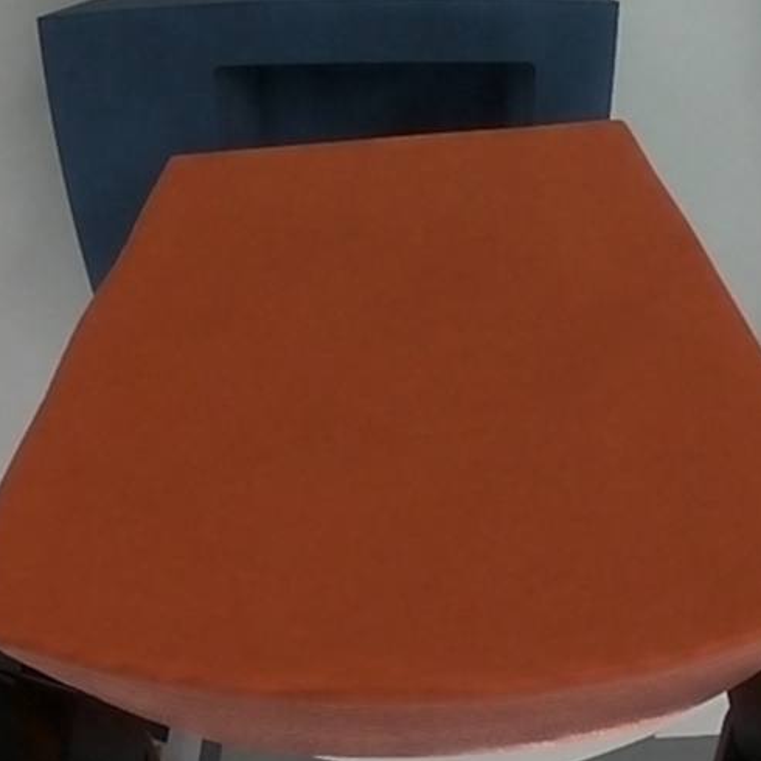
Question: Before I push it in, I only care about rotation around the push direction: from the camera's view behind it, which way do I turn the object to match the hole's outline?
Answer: Clockwise
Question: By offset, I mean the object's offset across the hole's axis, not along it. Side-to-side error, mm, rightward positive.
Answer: 7.2 mm
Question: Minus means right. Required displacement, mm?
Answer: 7.2 mm
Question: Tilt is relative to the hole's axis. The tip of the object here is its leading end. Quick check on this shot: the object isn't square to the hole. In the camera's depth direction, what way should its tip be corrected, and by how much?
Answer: Away from the camera, 10°
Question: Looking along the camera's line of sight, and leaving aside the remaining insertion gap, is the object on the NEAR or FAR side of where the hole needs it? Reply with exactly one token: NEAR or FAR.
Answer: NEAR
